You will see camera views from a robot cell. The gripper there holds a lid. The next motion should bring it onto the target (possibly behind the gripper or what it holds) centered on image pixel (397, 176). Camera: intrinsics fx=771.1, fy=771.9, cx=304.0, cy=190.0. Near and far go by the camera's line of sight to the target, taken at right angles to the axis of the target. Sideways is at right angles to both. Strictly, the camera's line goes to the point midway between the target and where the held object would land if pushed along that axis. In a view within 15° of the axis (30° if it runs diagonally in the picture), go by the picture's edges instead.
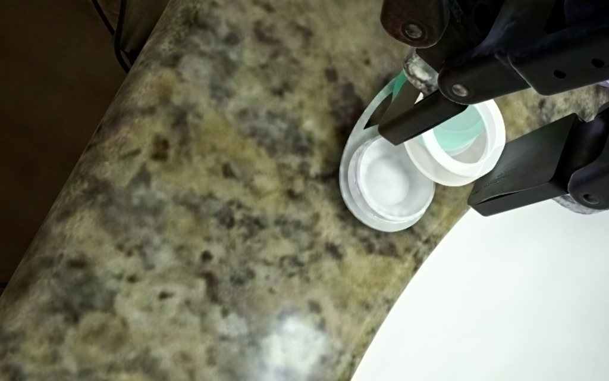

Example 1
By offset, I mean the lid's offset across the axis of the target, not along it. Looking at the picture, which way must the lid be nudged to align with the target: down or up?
Down
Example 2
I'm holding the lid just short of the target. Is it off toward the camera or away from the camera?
It's off away from the camera.
